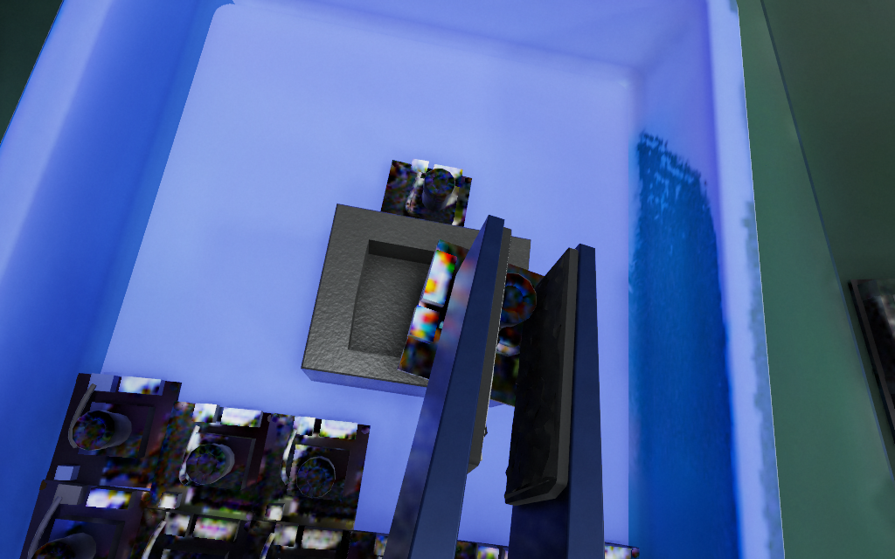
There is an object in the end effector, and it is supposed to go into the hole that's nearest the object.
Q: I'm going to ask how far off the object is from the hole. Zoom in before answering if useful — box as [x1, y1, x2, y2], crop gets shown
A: [220, 110, 640, 530]
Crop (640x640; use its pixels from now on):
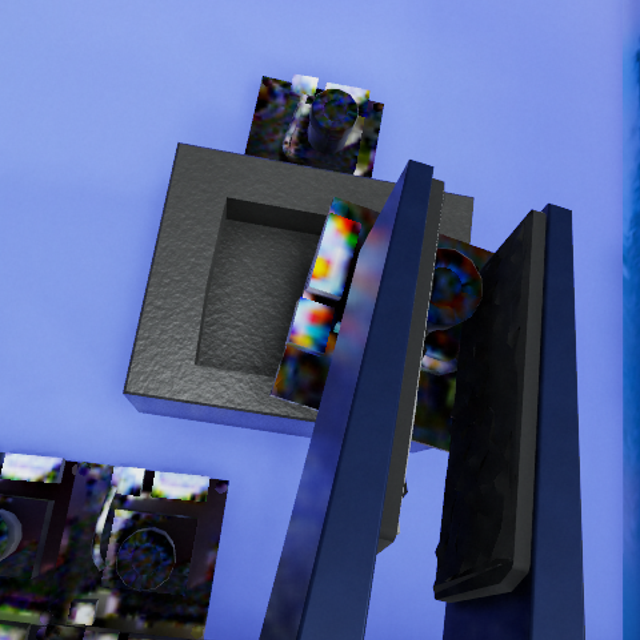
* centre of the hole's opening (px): (296, 292)
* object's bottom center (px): (399, 327)
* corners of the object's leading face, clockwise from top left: (331, 201), (516, 266), (469, 459), (269, 395)
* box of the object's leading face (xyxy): [269, 201, 516, 459]
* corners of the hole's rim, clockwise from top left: (223, 196), (392, 227), (372, 392), (191, 364)
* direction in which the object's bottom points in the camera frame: [-0.19, 0.23, 0.95]
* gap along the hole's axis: 36.9 mm
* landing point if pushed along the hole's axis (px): (363, 361)
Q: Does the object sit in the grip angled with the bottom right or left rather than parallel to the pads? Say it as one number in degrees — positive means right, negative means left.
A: 0
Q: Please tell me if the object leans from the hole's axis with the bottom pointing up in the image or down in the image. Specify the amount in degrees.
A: up, 4°
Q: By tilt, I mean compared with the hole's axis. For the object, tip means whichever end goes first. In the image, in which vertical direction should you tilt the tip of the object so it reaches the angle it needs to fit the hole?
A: Down
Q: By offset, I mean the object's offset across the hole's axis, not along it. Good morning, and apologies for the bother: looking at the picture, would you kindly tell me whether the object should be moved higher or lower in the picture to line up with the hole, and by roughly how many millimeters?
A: Higher, by 15.6 mm
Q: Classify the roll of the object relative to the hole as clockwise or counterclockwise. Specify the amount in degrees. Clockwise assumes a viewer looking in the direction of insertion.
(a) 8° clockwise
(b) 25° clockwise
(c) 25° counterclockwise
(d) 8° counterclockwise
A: a
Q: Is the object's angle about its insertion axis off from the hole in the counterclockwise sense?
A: No.
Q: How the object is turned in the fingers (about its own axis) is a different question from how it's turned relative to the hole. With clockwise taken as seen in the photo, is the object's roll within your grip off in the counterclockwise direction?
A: No
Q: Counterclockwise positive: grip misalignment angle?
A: -3°
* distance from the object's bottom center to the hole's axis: 22.0 mm
